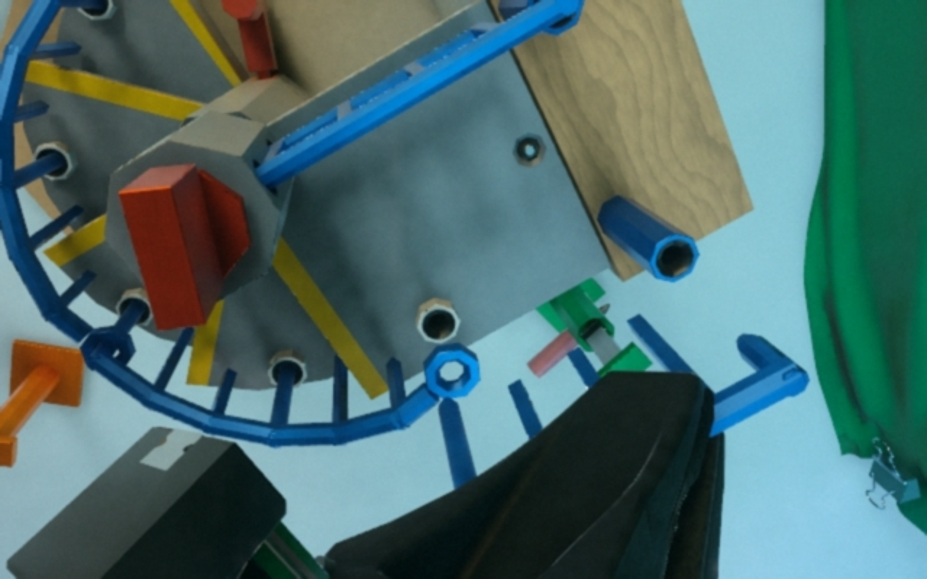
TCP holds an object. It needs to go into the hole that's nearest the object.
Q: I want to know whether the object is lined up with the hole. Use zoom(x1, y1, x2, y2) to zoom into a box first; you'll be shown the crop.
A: zoom(370, 320, 520, 470)
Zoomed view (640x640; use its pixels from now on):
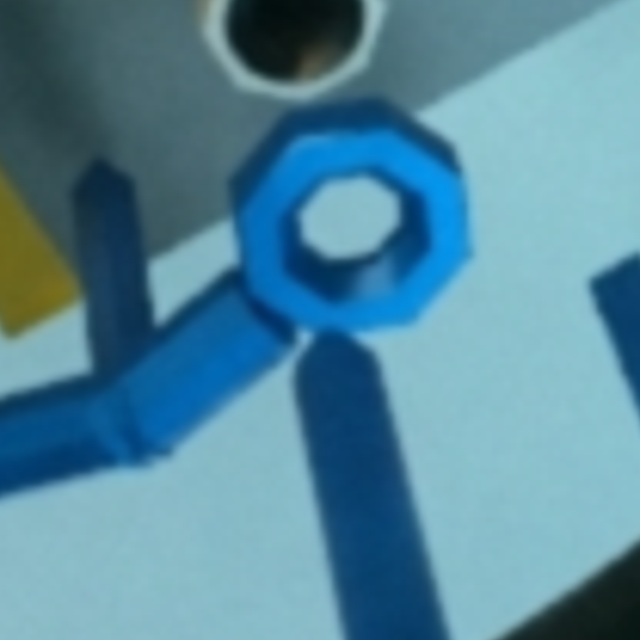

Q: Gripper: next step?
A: Move the object 4 mm right and 4 mm towards the camera. Then slide it straight in.

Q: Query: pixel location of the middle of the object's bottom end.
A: [329, 344]

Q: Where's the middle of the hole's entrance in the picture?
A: [355, 234]

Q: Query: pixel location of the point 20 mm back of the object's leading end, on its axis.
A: [369, 519]

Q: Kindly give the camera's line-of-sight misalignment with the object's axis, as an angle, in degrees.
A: 32.6

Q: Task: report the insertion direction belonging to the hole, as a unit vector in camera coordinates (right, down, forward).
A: [-0.16, -0.38, 0.91]

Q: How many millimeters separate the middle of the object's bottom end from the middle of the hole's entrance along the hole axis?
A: 7 mm

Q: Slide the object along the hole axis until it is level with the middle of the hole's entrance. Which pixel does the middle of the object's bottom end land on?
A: [315, 290]

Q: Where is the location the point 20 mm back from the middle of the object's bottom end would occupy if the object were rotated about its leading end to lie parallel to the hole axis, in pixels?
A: [373, 519]

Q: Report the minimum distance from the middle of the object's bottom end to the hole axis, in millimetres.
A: 5
